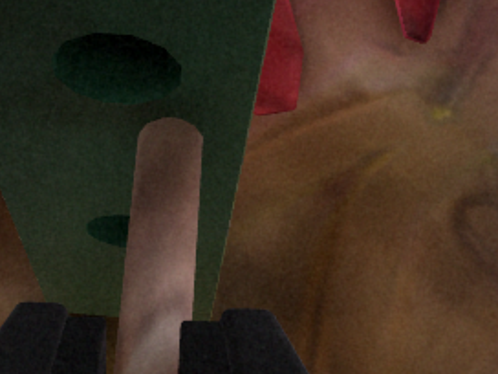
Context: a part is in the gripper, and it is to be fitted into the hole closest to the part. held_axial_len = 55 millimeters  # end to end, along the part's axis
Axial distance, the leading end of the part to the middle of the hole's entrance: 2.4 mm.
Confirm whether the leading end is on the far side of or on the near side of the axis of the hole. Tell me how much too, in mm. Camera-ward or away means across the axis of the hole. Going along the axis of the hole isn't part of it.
7.8 mm to the far side
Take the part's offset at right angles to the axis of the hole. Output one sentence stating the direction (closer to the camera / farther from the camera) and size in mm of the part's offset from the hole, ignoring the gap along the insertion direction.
The part is 7.8 mm farther from the camera.
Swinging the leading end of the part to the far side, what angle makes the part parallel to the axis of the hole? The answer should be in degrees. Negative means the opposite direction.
-15
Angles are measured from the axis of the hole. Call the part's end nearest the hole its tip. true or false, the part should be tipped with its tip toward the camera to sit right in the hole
true
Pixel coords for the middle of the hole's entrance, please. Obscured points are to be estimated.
(116, 70)
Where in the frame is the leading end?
(170, 136)
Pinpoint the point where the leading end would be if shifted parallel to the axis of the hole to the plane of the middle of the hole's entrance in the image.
(172, 115)
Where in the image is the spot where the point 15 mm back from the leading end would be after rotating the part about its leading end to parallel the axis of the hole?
(157, 270)
